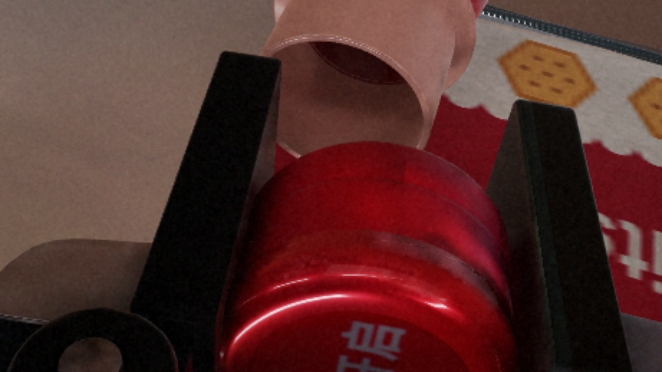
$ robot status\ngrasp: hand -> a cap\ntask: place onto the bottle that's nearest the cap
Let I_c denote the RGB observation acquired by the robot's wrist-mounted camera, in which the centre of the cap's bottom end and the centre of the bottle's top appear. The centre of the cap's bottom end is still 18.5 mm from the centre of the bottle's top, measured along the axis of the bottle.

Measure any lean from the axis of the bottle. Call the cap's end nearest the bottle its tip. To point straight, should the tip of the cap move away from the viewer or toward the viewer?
toward
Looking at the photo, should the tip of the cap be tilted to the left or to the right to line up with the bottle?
To the right.
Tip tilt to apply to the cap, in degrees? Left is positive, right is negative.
-6°
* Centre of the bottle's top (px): [337, 112]
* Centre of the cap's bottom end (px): [374, 247]
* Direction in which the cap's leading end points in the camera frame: [0.11, -0.58, 0.81]
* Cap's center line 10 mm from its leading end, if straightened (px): [351, 325]
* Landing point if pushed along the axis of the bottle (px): [410, 128]
